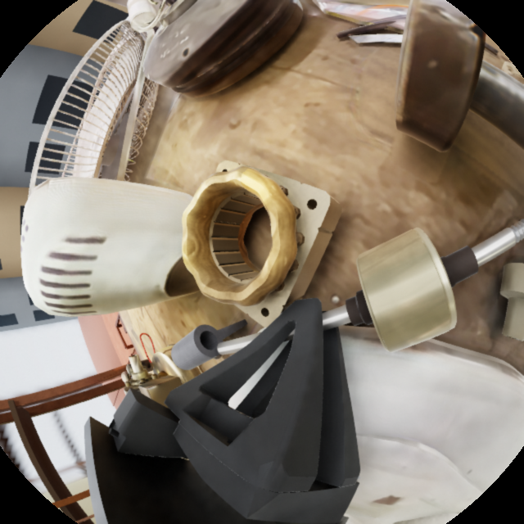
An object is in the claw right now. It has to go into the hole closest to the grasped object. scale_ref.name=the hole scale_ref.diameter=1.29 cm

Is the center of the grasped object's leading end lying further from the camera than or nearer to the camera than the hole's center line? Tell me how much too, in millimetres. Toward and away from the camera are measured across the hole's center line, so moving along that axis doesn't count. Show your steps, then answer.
Leading end at (220, 348), hole at (209, 340)
Gap along the axis ≈ 1.3 mm
Pushed straight in, it lands at (219, 349)
Its miss has a component of 4.0 px further from the camera
Scale that way ≈ 1.21 px/mm
Offset = 4.0 / 1.21 = 3.3 mm
Answer: 3.3 mm further

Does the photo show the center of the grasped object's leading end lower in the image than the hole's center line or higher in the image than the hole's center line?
lower

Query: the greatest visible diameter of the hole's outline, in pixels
21

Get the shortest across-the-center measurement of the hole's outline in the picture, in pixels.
16

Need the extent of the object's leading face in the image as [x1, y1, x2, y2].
[215, 342, 225, 355]

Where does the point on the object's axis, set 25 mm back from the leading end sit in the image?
(249, 342)

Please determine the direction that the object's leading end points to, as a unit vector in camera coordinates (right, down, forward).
[-0.76, 0.40, 0.51]

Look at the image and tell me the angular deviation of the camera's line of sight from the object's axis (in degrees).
41

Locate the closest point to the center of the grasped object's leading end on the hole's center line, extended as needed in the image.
(210, 339)
